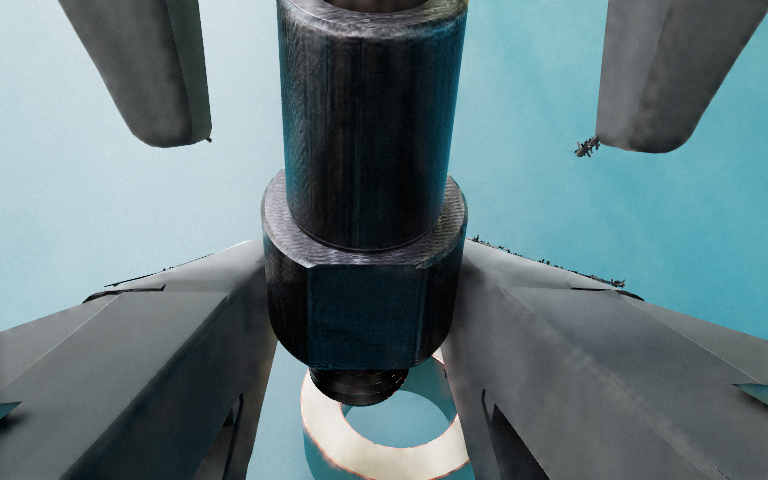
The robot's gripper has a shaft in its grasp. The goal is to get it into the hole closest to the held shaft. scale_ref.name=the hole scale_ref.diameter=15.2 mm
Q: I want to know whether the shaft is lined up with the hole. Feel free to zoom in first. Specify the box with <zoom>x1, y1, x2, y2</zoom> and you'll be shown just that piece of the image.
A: <zoom>90, 20, 550, 480</zoom>
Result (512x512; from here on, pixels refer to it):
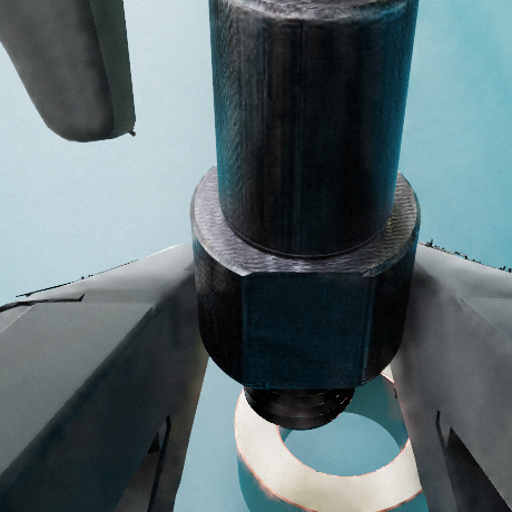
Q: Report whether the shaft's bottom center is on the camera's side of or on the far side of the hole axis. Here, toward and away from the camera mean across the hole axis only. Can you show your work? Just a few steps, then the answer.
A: Bottom at (297, 391), hole at (344, 416)
Gap along the axis ≈ 6.9 mm
Pushed straight in, it lands at (296, 427)
Its miss has a component of 13.0 px towards the camera
Scale that way ≈ 7.41 px/mm
Offset = 13.0 / 7.41 = 1.8 mm
Final answer: camera's side
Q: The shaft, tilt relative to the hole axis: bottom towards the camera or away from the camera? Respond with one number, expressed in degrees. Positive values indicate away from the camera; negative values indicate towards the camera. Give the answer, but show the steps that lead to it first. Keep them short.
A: If it were straight, the shaft would be seen about 36° from end-on
It's seen about 37° from end-on
Its back end leans 37 - 36 = 1° away from the camera, so its bottom points towards the camera
Final answer: -1
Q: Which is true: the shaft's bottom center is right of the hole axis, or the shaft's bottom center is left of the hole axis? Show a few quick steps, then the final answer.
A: Bottom at (297, 391), hole at (344, 416)
Gap along the axis ≈ 6.9 mm
Pushed straight in, it lands at (296, 427)
Its miss has a component of 46.9 px left
Scale that way ≈ 8.81 px/mm
Offset = 46.9 / 8.81 = 5.3 mm
Final answer: left
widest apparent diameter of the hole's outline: 134 px
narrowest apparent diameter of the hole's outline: 112 px
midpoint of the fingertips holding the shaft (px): (299, 286)
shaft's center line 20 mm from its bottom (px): (301, 256)
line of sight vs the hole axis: 35°
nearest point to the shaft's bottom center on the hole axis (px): (346, 379)
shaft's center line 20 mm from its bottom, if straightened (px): (297, 259)
